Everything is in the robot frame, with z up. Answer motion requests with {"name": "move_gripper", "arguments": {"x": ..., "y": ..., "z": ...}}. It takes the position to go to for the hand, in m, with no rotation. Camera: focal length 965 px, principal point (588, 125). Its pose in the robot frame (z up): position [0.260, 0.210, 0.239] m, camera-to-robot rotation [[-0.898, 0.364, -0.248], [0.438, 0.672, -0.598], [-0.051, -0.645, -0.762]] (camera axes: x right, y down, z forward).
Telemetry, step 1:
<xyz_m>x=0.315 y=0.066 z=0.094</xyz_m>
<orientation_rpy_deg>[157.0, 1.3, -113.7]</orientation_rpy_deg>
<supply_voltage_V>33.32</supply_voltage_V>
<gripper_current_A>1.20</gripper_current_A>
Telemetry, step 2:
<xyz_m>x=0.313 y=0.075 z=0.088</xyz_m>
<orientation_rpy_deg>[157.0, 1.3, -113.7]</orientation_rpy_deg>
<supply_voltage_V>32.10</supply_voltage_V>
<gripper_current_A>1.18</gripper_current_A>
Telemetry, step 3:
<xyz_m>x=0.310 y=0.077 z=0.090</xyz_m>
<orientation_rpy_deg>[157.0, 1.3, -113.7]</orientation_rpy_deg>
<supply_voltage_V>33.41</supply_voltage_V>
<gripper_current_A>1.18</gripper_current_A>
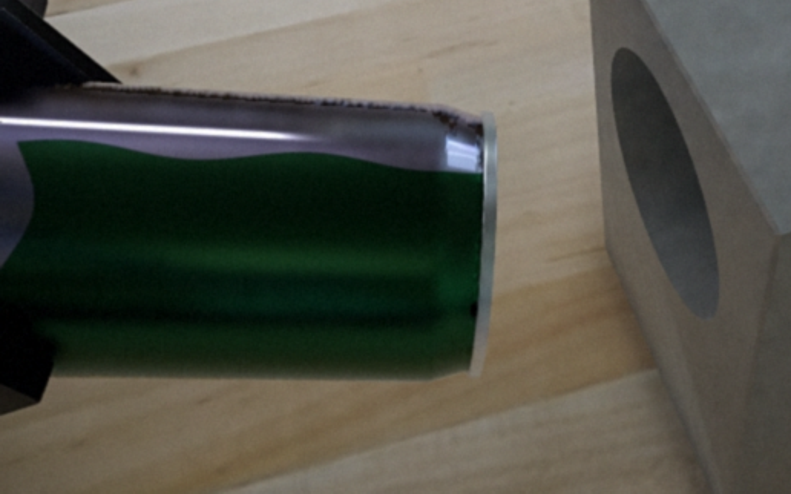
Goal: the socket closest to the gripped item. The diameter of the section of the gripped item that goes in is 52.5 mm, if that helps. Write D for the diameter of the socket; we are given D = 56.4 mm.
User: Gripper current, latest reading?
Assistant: 1.18 A

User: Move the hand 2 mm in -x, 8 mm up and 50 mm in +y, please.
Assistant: {"name": "move_gripper", "arguments": {"x": 0.308, "y": 0.127, "z": 0.098}}
